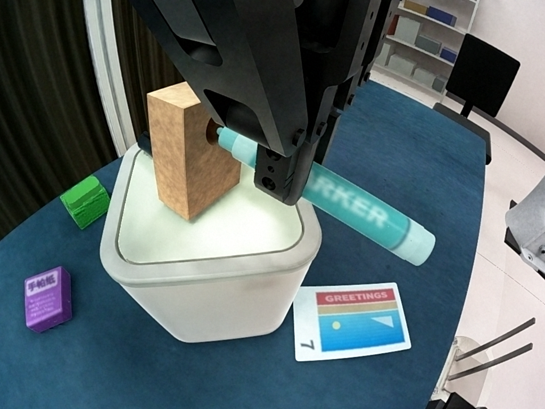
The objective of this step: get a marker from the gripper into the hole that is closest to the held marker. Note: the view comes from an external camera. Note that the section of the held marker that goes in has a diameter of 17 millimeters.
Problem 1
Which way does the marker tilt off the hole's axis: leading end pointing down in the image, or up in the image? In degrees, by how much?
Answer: 3° up
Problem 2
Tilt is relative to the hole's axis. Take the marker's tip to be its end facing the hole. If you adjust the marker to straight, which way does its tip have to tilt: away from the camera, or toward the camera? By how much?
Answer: Away from the camera, 4 degrees
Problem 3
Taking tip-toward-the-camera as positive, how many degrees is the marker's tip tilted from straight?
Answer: 4 degrees
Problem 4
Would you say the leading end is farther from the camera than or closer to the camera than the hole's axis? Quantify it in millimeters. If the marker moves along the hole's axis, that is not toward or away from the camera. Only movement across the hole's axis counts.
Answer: 2.9 mm closer
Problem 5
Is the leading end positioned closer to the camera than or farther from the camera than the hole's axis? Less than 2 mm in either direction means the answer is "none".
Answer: closer
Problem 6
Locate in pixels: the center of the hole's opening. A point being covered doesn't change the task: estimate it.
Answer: (220, 126)
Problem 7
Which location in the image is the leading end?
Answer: (217, 129)
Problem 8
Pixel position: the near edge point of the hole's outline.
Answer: (208, 121)
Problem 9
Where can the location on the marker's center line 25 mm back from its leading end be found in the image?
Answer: (256, 150)
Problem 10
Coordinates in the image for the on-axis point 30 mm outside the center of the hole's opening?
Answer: (266, 147)
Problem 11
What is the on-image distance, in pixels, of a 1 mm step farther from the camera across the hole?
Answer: 1.1
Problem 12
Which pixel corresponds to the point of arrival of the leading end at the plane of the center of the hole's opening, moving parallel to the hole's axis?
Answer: (215, 128)
